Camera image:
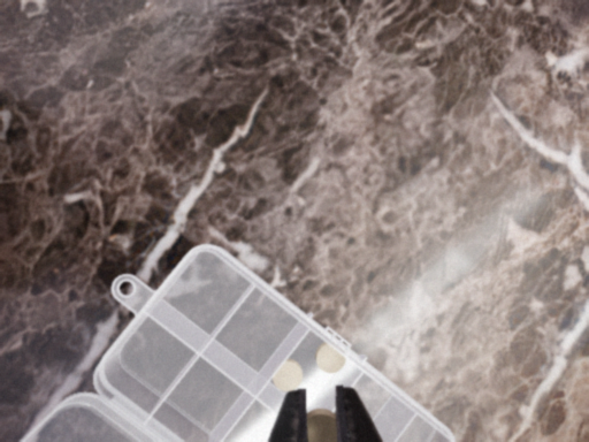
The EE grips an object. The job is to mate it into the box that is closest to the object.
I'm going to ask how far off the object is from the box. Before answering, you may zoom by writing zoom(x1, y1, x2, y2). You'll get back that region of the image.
zoom(230, 272, 400, 442)
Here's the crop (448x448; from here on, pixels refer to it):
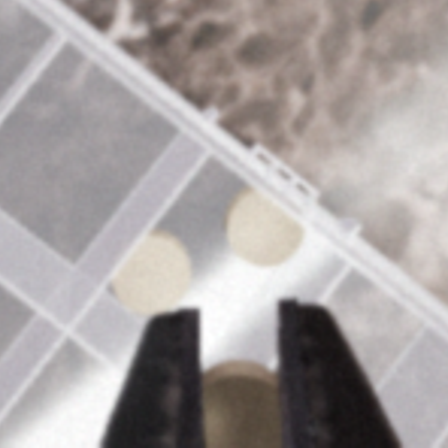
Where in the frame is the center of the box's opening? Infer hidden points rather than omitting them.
(211,296)
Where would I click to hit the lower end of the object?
(239,405)
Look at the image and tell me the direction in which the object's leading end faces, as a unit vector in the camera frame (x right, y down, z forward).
[0.05, -0.04, 1.00]
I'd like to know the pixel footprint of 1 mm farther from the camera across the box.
7.4
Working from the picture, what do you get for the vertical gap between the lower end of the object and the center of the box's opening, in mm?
25.2
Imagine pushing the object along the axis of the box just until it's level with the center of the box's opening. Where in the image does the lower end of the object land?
(214,296)
